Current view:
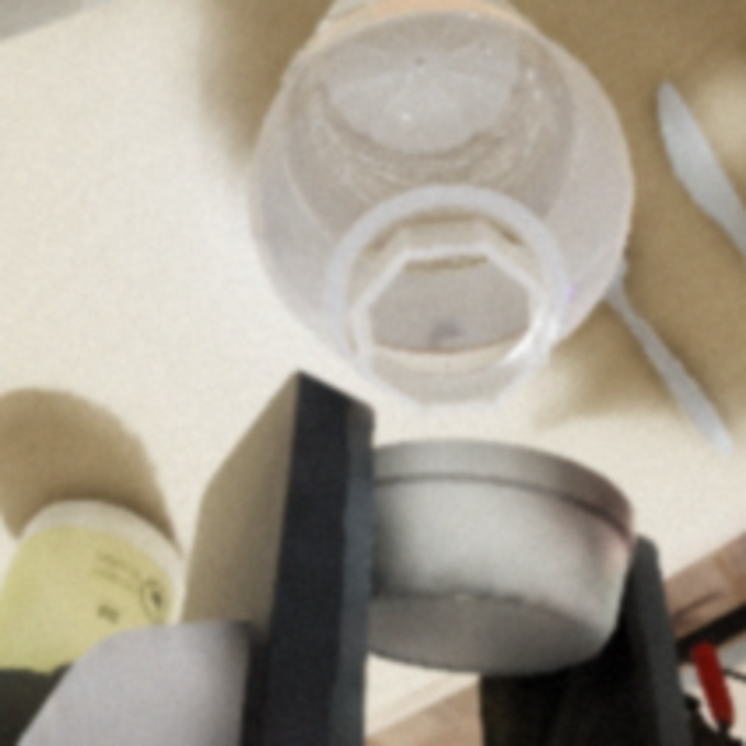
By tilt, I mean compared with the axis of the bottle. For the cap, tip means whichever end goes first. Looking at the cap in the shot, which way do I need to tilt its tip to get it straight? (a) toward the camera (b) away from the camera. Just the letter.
b

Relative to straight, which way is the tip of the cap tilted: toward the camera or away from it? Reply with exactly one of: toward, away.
toward

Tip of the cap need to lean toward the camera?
No

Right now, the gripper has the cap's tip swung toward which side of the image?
Right

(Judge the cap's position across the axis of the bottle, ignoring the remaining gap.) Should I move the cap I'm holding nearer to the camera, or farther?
I should move it nearer.
